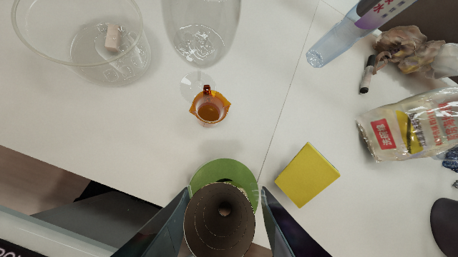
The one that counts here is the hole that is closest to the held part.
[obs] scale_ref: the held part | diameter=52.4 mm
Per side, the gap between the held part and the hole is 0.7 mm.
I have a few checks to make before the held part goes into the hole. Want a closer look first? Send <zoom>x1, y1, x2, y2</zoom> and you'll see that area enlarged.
<zoom>150, 57, 350, 257</zoom>
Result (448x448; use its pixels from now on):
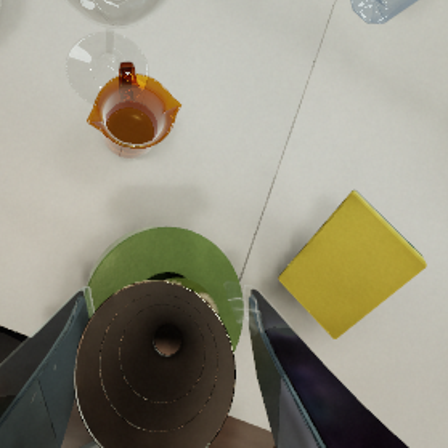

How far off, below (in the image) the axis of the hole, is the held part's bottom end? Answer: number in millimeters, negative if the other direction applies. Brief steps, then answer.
Leading end at (177, 321), hole at (167, 311)
Gap along the axis ≈ 29.6 mm
Pushed straight in, it lands at (168, 309)
Its miss has a component of 1.6 px toward the top of the picture
Scale that way ≈ 1.49 px/mm
Offset = 1.6 / 1.49 = 1.1 mm
So: -1.1

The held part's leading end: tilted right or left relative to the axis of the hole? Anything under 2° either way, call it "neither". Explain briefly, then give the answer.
Leading end at (177, 321)
50 mm back along its center line: (172, 331)
If it were straight, that would be at (201, 353)
The difference has a component of 27.8 px left
At about 2.01 px/mm, that's 27.8 / 2.01 = 13.8 mm
Its tail end leans asin(13.8 / 50) = 16° that way, so its leading end points right
So: right

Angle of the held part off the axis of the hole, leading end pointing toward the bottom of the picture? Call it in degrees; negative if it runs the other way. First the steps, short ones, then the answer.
Leading end at (177, 321)
50 mm back along its center line: (172, 331)
If it were straight, that would be at (201, 353)
The difference has a component of 21.4 px toward the top of the picture
At about 2.25 px/mm, that's 21.4 / 2.25 = 9.5 mm
Its tail end leans asin(9.5 / 50) = 11° that way, so its leading end points toward the bottom of the picture
So: +11

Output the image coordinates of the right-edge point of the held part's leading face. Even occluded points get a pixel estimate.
(219, 320)

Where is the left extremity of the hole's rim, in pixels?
(129, 313)

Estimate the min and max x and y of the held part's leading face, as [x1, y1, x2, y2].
[136, 277, 219, 370]

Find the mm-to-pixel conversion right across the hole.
1.4

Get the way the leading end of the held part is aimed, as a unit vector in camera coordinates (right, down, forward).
[0.06, 0.37, 0.93]

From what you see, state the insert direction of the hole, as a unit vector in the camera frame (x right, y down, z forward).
[-0.23, 0.19, 0.96]
